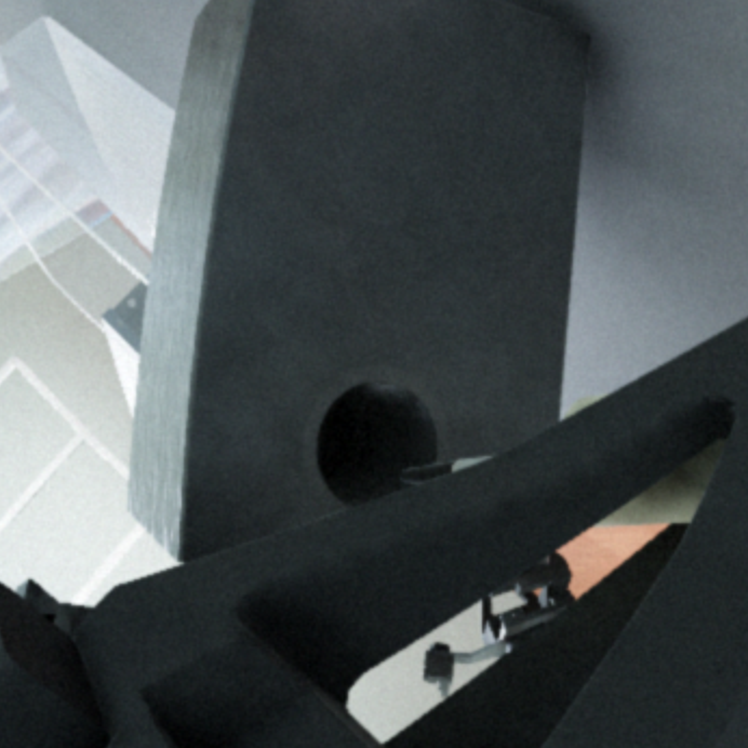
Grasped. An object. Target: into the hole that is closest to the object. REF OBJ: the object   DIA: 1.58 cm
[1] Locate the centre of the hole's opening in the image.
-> [378, 447]
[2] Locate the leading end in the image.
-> [404, 476]
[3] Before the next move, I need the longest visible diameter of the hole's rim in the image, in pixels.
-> 133
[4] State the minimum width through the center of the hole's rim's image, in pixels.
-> 120
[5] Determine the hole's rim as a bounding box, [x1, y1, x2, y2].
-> [317, 381, 437, 513]
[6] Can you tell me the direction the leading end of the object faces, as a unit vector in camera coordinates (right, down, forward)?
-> [-0.85, 0.17, 0.50]
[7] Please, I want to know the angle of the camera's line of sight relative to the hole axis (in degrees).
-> 25.0
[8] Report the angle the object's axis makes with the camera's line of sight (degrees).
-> 47.1
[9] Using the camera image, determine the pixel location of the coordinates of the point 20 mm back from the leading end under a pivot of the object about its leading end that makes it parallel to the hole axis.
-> [476, 494]
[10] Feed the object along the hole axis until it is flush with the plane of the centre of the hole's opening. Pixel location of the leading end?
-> [355, 463]
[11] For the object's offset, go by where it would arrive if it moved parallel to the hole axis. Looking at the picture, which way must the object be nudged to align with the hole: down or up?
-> Up
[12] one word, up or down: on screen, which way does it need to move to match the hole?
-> up
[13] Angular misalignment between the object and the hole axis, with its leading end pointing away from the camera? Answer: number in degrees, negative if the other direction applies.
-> -19.1
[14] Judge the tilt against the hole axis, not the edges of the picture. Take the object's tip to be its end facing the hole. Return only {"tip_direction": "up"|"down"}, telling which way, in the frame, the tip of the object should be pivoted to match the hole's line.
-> {"tip_direction": "up"}
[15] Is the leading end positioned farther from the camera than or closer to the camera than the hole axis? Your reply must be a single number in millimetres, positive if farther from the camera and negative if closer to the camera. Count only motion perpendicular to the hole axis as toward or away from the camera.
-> -3.4
